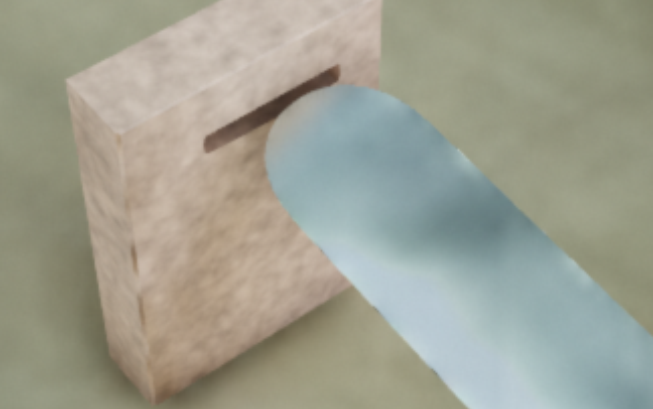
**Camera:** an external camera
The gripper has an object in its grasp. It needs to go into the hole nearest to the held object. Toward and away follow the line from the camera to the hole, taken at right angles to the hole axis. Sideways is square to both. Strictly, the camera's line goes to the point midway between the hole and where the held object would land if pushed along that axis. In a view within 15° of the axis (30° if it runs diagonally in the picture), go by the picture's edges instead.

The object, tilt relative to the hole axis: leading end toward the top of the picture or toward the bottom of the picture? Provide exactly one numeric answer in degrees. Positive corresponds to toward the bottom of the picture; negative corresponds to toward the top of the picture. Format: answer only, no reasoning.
-1
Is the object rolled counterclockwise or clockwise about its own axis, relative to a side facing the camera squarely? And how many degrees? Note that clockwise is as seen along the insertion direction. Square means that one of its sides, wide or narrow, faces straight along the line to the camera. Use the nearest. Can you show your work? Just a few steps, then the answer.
Across its leading end, its midline runs from (266, 122) to (320, 82)
Square to the camera, that would run from (269, 127) to (318, 78)
So it's rolled about 15° clockwise
Answer: Clockwise, 15°
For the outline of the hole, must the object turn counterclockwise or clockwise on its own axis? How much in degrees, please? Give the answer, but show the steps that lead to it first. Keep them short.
Across its leading end, its midline runs from (266, 122) to (320, 82)
Matched to the hole, that would run from (265, 117) to (321, 88)
So it's rolled about 14° counterclockwise
Answer: Clockwise, 14°
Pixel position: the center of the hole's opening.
(273, 109)
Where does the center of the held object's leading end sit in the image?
(293, 102)
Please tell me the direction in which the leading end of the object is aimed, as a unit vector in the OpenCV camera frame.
[-0.60, -0.61, 0.51]
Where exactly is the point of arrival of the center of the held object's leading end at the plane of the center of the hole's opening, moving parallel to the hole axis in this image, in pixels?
(283, 92)
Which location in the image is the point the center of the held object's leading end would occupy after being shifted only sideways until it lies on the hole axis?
(283, 119)
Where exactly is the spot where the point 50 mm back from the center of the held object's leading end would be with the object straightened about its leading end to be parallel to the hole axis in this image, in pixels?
(484, 286)
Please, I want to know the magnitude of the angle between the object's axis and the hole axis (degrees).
1°
